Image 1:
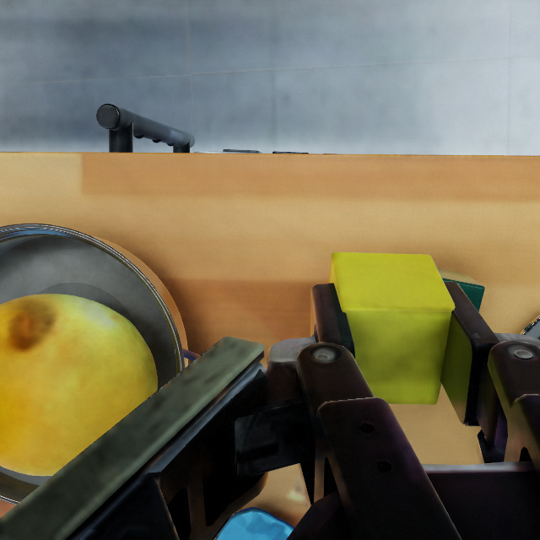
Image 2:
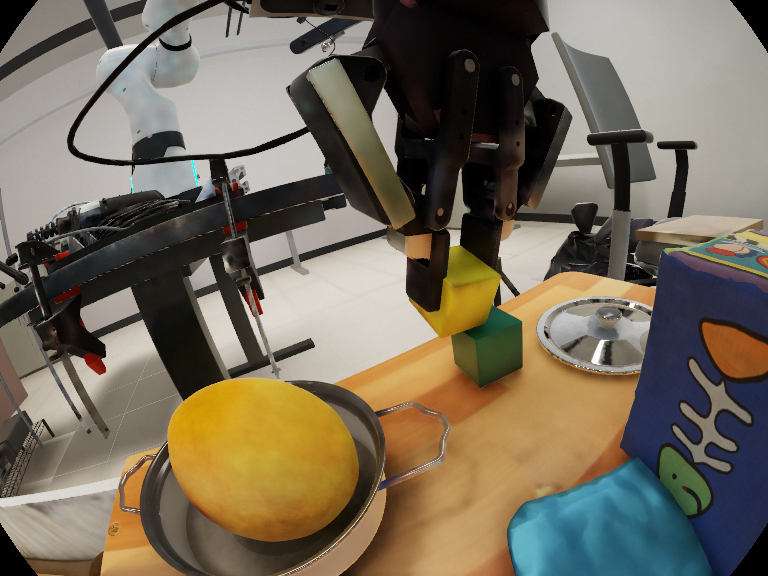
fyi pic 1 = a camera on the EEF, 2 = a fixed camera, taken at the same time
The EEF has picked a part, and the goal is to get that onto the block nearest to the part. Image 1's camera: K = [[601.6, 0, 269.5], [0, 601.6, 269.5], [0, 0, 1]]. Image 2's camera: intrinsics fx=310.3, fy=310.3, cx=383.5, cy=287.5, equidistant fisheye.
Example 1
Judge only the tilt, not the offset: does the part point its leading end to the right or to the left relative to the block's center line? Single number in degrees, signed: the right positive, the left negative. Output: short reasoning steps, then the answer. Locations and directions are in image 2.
Leading end at (446, 312)
20 mm back along its center line: (454, 279)
If it were straight, that would be at (441, 275)
The difference has a component of 13.3 px to the right
At about 2.06 px/mm, that's 13.3 / 2.06 = 6.5 mm
Its tail end leans asin(6.5 / 20) = 19° that way, so its leading end points to the left
=> -19
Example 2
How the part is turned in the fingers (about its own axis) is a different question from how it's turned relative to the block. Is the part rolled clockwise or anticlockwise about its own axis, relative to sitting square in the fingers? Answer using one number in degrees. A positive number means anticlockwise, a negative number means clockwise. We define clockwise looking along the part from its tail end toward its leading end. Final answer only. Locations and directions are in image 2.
-3
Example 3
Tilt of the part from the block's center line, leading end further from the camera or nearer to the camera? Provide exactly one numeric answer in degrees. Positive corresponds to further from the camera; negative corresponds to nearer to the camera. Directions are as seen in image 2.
+15
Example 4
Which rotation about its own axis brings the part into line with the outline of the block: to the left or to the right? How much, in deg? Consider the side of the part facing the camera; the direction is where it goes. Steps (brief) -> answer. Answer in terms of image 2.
Across its leading end, its midline runs from (423, 319) to (468, 305)
Matched to the block, that would run from (421, 316) to (470, 308)
So it's rolled about 8° to the right
=> 8 deg left
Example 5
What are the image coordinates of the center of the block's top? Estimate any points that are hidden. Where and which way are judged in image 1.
(427, 323)
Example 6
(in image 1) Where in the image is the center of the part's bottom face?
(374, 297)
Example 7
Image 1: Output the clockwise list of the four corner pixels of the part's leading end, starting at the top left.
(331, 250), (431, 253), (414, 340), (322, 338)
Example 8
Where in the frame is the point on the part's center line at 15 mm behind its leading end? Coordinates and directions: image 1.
(383, 327)
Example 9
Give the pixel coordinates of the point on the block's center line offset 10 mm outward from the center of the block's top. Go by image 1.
(432, 330)
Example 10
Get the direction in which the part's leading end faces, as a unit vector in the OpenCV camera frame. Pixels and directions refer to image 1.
[-0.01, -0.51, 0.86]
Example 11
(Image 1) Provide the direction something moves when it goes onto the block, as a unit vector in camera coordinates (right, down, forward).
[0.10, -0.14, 0.99]
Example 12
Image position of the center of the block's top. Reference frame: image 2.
(484, 320)
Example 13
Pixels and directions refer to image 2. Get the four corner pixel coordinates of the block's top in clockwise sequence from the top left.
(447, 319), (491, 303), (523, 320), (475, 340)
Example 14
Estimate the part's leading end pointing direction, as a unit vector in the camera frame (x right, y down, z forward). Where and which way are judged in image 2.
[-0.08, 0.81, 0.58]
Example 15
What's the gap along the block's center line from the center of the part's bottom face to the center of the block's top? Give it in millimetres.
8.9 mm
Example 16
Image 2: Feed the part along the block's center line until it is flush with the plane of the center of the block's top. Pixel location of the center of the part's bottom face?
(448, 327)
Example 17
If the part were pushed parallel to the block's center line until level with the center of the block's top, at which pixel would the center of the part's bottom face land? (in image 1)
(372, 292)
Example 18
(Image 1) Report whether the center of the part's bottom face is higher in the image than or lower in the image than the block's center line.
higher
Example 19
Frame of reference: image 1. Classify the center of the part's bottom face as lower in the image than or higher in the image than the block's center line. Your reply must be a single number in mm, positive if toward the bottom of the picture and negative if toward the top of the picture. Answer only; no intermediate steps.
-9.4
